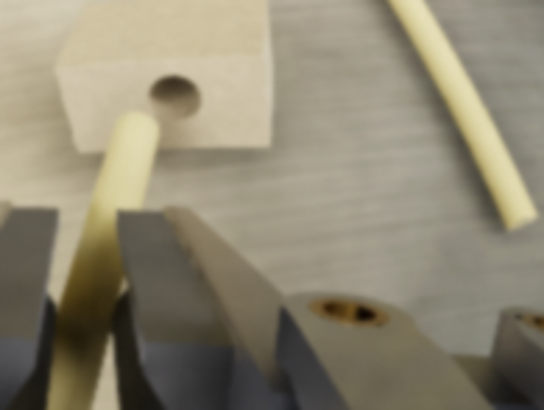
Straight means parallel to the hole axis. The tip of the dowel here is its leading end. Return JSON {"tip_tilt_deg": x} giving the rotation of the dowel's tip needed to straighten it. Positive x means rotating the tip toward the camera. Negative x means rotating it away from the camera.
{"tip_tilt_deg": -4}
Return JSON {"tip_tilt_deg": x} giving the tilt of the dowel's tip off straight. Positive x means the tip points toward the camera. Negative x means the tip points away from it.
{"tip_tilt_deg": 4}
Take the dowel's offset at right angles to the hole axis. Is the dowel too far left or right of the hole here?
left
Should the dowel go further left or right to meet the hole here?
right
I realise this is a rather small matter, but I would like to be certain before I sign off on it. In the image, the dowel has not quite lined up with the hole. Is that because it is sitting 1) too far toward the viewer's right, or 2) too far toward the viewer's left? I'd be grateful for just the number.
2
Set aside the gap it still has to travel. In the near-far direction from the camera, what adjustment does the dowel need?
Move it nearer the camera.
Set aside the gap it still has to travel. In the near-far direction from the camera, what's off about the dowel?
It's too far from the camera.
